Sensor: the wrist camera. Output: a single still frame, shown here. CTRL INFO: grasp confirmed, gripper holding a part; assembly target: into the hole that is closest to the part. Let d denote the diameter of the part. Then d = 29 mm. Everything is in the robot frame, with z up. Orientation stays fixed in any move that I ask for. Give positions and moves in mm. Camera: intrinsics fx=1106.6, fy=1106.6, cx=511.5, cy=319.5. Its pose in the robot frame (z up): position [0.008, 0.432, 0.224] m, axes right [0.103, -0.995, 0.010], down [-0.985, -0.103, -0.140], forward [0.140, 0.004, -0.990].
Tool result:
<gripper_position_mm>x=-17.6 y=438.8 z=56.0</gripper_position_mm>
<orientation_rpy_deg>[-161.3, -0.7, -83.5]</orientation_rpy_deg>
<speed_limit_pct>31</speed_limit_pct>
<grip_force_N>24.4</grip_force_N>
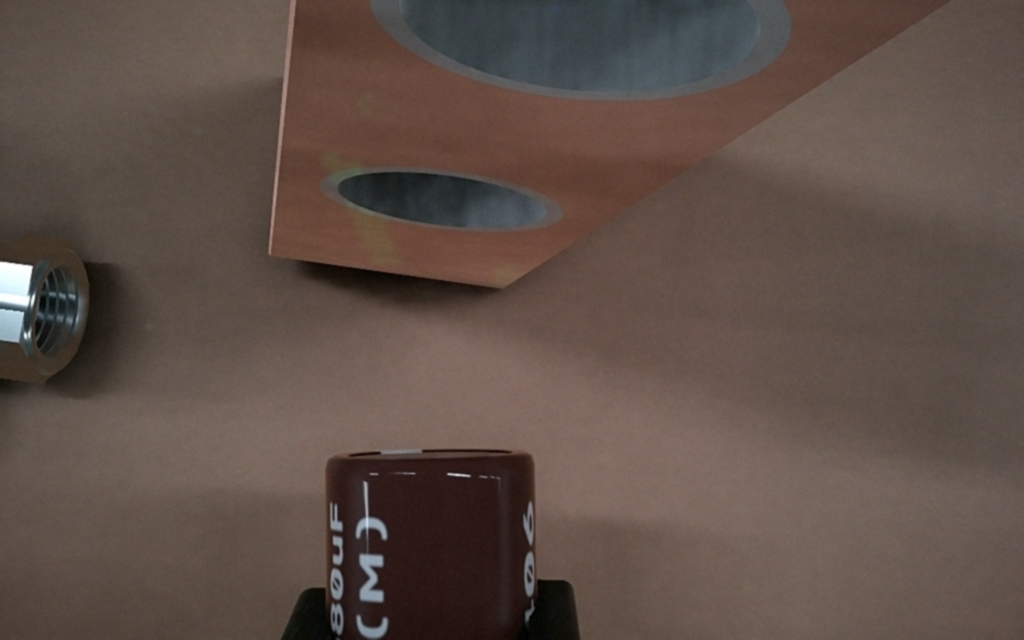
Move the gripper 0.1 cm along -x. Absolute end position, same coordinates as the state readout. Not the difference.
x=-18.6 y=438.8 z=56.0
